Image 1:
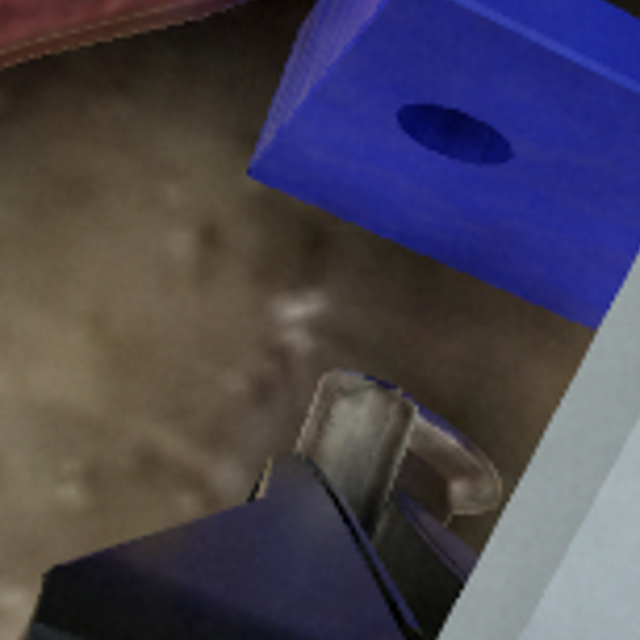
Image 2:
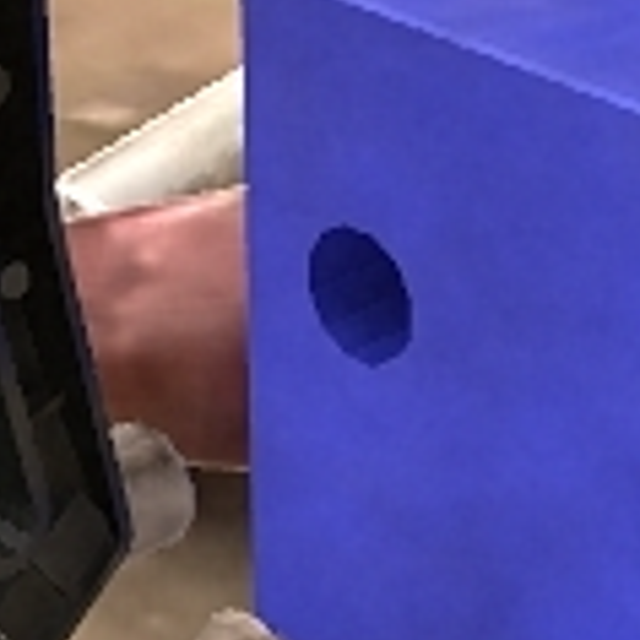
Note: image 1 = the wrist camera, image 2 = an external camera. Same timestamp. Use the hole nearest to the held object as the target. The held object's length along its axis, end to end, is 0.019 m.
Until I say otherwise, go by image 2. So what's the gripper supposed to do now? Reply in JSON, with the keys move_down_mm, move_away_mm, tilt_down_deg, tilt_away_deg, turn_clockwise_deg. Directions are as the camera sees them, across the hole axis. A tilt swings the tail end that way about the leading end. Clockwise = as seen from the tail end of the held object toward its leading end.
{"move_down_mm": -6.3, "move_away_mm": -2.0, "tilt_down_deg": 1, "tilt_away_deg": 0, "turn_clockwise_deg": 0}
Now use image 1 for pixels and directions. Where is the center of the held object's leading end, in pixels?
[372, 387]
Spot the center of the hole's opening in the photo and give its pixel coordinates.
[454, 135]
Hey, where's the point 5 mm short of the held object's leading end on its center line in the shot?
[355, 435]
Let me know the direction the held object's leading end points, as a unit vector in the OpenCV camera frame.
[0.32, -0.93, 0.16]
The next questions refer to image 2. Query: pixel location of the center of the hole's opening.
[359, 296]
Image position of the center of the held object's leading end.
[155, 479]
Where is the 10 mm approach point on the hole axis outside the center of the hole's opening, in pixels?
[270, 337]
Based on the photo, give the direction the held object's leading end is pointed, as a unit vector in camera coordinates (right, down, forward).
[0.72, -0.40, 0.57]
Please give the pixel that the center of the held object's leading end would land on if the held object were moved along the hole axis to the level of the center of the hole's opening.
[378, 374]
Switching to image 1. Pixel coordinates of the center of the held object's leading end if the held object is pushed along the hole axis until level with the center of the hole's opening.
[452, 161]
